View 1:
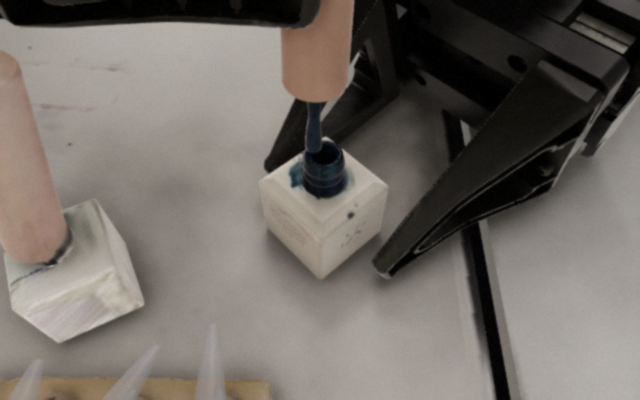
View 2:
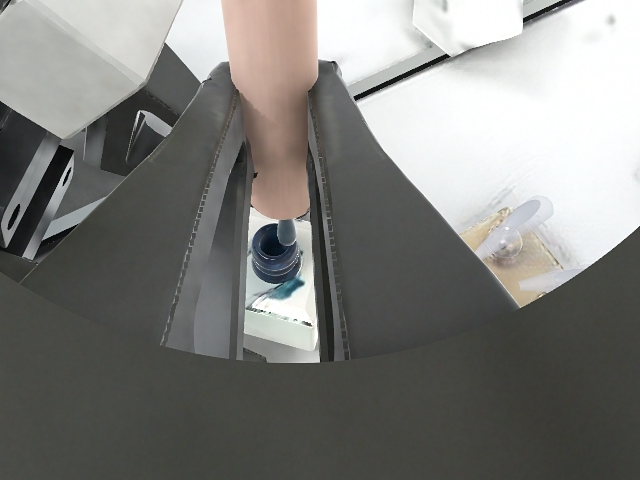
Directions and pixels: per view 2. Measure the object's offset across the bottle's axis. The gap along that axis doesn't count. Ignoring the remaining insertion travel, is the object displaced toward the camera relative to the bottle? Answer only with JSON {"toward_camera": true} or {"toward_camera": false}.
{"toward_camera": true}
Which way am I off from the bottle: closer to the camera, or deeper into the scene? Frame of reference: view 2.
Closer to the camera.
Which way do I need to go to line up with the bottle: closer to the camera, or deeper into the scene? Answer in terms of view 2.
Deeper into the scene.
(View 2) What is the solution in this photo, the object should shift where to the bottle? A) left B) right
A
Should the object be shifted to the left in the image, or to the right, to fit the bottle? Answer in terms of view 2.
It should be shifted to the left.
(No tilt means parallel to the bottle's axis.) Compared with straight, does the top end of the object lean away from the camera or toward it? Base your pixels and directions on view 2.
away
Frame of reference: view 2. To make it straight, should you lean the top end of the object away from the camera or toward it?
toward
